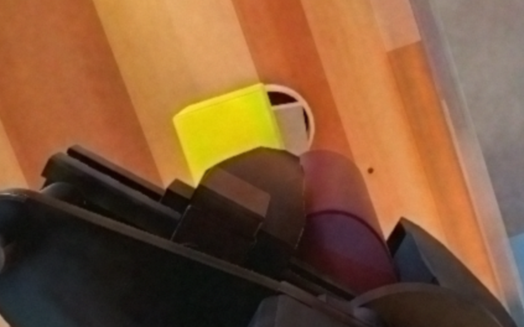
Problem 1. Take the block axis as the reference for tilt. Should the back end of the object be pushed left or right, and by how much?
Right, 4°

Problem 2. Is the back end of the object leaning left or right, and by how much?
Left, 4°

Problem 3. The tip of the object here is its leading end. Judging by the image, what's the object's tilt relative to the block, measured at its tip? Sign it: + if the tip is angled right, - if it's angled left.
4°

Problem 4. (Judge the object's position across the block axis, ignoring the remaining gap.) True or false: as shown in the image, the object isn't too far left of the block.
True

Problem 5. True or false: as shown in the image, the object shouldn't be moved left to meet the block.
False

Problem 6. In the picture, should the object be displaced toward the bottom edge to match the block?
Yes

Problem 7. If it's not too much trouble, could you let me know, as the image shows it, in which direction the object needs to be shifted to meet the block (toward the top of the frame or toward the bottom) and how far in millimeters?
Toward the bottom of the frame, 1 mm

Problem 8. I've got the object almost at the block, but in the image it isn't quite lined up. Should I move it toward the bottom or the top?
bottom
